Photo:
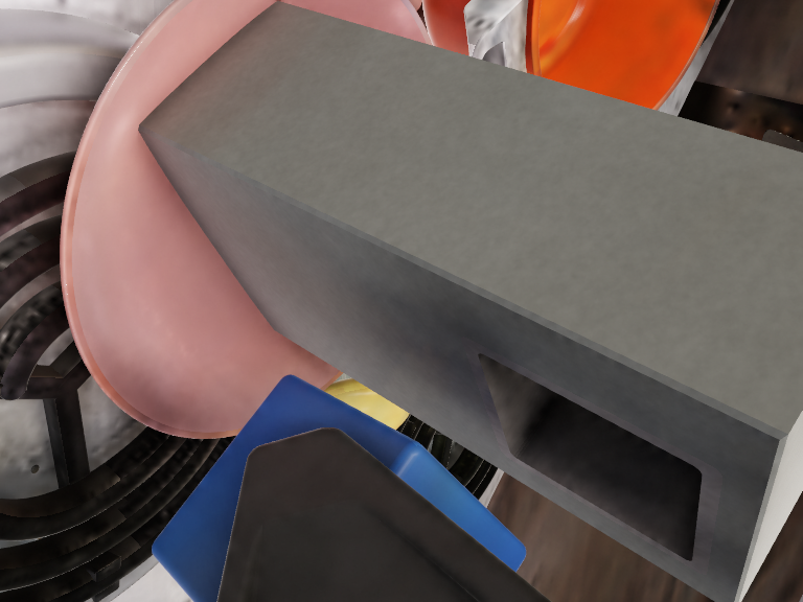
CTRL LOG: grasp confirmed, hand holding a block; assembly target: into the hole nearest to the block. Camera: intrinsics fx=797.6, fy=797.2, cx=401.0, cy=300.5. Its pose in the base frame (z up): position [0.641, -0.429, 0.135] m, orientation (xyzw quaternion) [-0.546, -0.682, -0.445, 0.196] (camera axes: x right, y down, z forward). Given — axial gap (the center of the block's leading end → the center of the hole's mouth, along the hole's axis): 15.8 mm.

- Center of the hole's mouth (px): [588, 461]
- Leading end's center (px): [407, 458]
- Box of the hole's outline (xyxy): [476, 350, 702, 563]
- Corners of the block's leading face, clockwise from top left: [285, 367], [419, 440], [533, 551], [398, 470]
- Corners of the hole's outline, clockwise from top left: [476, 350], [702, 470], [691, 563], [511, 454]
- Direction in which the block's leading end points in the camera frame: [0.58, -0.77, 0.27]
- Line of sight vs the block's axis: 83 degrees
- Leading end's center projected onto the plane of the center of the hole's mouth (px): [474, 371]
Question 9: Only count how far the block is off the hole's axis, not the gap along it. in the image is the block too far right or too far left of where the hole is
too far left
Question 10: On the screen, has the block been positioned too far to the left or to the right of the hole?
It has been positioned too far to the left.
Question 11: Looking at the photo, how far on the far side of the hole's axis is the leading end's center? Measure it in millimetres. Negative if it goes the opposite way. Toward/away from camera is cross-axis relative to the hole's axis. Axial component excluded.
-2.3
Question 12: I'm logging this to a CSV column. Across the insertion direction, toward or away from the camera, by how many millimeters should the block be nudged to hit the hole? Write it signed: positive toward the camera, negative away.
-2.3
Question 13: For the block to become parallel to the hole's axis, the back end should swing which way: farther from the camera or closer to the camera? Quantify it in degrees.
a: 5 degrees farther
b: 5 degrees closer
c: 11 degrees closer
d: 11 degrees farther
b
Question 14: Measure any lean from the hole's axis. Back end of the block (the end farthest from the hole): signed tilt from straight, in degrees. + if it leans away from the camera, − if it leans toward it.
5°
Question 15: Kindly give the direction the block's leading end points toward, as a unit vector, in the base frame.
[-0.84, 0.54, 0.00]
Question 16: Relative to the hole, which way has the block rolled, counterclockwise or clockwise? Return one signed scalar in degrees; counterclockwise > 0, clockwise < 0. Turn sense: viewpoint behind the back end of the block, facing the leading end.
18
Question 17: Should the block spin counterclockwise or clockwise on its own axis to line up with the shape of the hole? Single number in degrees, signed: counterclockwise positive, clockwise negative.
-18
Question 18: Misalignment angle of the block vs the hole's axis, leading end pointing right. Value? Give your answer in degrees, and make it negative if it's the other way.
-2
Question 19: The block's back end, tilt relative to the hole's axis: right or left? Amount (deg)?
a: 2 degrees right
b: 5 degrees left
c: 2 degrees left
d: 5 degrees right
a
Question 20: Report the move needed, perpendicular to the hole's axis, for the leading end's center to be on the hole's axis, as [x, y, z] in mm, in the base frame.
[5.8, 7.4, 17.9]
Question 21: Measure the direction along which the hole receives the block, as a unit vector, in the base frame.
[-0.79, 0.62, 0.00]
